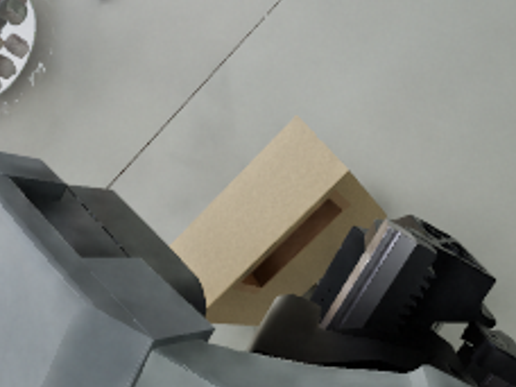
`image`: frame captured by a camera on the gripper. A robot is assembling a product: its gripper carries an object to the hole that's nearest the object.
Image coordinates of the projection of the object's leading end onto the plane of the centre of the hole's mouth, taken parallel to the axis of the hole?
[283, 229]
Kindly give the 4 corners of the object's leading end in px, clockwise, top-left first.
[352, 225], [373, 229], [308, 337], [283, 343]
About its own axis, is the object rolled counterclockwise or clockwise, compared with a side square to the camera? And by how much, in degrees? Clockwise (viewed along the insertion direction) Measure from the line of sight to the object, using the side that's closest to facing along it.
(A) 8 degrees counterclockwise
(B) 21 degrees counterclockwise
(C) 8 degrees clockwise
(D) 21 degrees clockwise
B
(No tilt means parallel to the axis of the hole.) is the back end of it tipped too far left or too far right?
right
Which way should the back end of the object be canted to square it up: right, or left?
It should be canted left.
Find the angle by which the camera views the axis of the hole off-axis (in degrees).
64 degrees
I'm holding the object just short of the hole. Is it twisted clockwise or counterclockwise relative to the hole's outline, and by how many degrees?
Counterclockwise, 13 degrees.
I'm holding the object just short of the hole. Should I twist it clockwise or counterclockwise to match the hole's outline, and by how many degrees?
Clockwise, 13 degrees.
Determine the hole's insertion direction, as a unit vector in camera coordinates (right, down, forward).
[-0.59, -0.72, 0.36]
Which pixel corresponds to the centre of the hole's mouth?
[293, 245]
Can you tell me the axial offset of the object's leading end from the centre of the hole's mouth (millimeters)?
33.2 mm
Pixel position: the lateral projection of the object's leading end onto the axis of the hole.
[334, 298]
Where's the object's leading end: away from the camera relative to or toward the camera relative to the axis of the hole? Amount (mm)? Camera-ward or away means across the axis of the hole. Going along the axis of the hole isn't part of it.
Hard to tell from this view: somewhere between 21.0 mm toward and 11.0 mm toward. I'd look again from closer, or from another side.
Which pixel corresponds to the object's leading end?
[328, 286]
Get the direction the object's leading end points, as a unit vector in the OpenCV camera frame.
[-0.71, -0.56, 0.42]
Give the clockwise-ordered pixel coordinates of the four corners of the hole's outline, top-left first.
[240, 282], [328, 197], [343, 210], [261, 287]
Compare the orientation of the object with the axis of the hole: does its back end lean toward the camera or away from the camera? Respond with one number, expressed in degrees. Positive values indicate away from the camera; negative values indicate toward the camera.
-5
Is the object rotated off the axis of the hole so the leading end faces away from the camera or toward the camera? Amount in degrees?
Away, 5 degrees
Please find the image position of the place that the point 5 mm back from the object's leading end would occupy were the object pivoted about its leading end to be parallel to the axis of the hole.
[335, 295]
